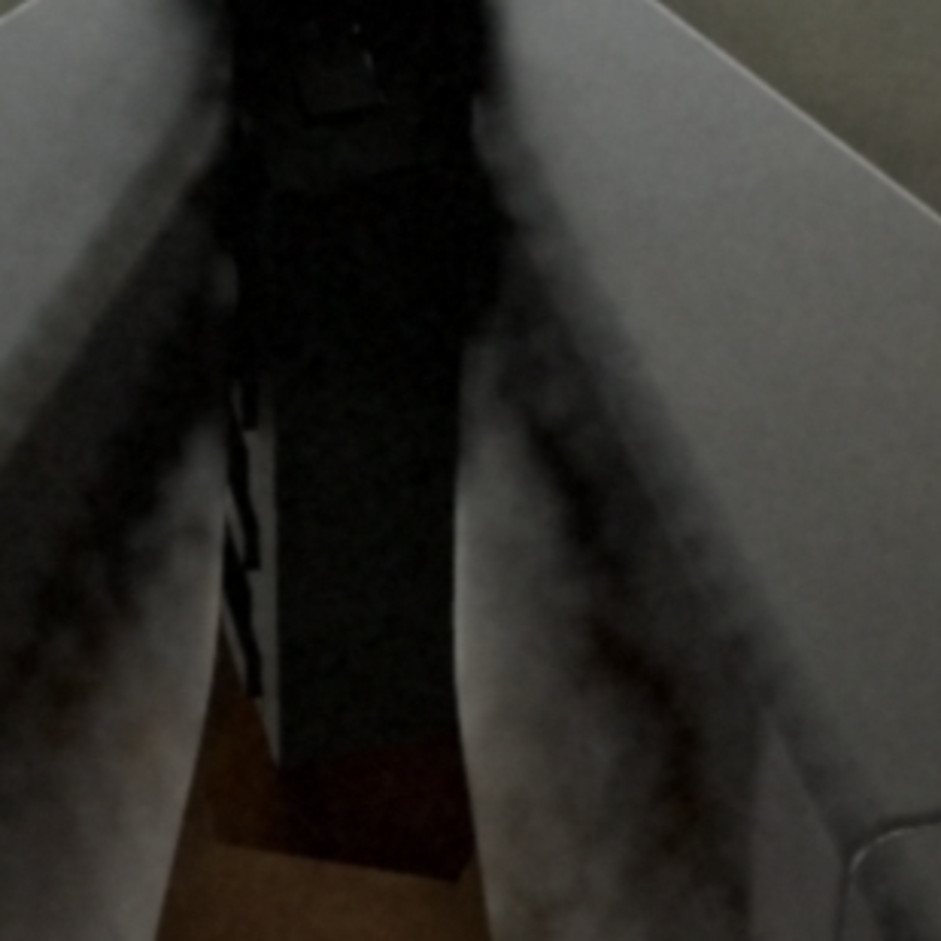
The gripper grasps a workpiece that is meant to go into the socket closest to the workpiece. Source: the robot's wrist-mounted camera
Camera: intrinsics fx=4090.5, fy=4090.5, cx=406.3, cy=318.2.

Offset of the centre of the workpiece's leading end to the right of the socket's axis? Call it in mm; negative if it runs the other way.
0.4
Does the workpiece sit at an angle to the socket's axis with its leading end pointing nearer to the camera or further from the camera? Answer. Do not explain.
Further
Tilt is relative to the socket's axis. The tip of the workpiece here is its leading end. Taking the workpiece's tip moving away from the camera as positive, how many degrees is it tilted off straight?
6°
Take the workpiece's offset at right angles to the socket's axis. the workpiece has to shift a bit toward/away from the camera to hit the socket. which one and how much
toward, 2.3 mm
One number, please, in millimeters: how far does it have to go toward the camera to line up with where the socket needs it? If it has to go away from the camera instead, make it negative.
+2.3 mm
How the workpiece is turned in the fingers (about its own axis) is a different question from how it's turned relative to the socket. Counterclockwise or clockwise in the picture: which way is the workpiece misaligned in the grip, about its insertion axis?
counterclockwise
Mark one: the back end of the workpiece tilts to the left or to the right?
right
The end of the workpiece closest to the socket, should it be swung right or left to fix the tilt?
It should be swung right.
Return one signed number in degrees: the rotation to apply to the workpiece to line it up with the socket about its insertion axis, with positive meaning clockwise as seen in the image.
30
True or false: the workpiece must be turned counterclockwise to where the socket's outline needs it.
False
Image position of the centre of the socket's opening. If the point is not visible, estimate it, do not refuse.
[359, 758]
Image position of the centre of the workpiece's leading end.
[358, 661]
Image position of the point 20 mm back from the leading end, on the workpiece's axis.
[368, 262]
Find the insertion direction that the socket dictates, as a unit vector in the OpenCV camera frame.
[0.08, 0.68, 0.73]
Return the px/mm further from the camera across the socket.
26.0
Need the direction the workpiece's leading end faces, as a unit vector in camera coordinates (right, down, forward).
[-0.02, 0.61, 0.79]
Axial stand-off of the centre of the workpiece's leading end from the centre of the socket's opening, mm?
1.8 mm
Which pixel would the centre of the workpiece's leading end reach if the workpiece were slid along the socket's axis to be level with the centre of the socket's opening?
[363, 697]
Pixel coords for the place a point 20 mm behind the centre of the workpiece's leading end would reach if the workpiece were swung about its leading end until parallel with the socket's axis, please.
[296, 212]
